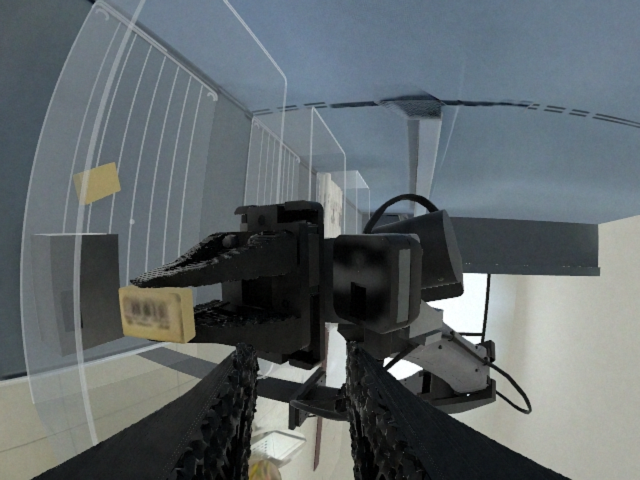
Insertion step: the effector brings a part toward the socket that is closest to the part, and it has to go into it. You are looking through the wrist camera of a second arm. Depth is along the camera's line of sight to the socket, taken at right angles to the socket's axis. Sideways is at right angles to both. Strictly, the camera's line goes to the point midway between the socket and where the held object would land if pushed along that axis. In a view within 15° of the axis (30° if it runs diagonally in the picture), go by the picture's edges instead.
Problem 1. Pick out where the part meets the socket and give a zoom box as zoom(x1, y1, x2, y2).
zoom(40, 200, 220, 380)
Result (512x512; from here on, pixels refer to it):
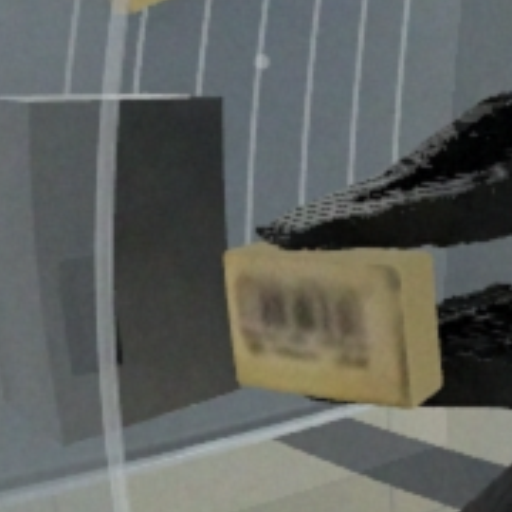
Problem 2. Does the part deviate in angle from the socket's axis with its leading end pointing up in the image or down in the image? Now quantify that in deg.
down, 9 degrees
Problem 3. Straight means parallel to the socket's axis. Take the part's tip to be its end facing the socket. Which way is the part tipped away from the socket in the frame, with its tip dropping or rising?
dropping
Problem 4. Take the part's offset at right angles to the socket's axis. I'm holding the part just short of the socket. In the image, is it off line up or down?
up
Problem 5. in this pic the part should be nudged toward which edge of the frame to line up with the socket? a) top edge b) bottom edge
b
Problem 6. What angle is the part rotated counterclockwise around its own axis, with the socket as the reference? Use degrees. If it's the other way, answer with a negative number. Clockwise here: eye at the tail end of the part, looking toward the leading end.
0
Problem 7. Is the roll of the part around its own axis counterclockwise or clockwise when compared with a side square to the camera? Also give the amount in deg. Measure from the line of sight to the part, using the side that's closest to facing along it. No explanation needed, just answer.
counterclockwise, 17 degrees
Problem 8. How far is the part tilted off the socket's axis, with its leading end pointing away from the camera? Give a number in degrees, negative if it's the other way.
-13
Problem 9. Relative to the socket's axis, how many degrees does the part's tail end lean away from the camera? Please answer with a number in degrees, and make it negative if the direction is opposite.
+13
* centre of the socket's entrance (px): (90, 315)
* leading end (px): (247, 311)
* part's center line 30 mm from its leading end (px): (411, 329)
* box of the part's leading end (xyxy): [220, 239, 274, 386]
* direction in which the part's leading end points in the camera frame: [-1.00, 0.00, 0.04]
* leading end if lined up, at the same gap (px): (238, 379)
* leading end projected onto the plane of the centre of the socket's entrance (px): (99, 261)
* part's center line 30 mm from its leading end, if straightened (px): (379, 350)
